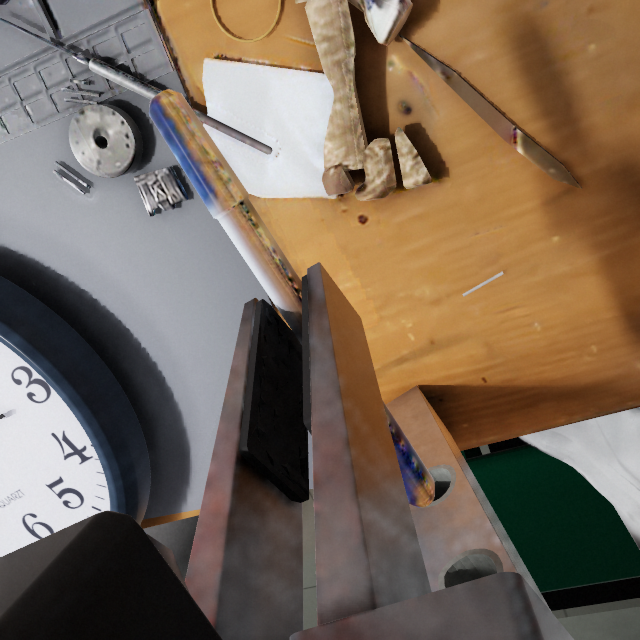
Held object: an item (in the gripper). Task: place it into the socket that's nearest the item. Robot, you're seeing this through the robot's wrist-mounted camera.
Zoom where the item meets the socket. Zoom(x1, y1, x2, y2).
zoom(320, 370, 590, 640)
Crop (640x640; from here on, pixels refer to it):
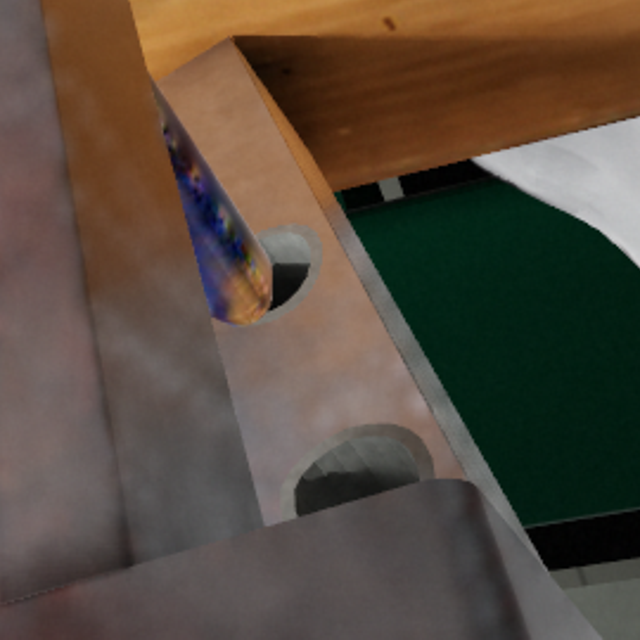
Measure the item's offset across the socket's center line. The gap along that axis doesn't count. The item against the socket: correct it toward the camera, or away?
toward the camera
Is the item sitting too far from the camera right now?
Yes
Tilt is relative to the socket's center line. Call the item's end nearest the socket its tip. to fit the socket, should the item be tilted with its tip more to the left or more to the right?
right
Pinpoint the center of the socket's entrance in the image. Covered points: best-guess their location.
(355, 492)
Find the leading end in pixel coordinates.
(245, 303)
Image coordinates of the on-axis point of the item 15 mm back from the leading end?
(193, 224)
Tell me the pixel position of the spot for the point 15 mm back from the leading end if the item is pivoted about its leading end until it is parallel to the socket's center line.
(188, 227)
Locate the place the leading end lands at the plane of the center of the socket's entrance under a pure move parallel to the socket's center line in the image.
(332, 419)
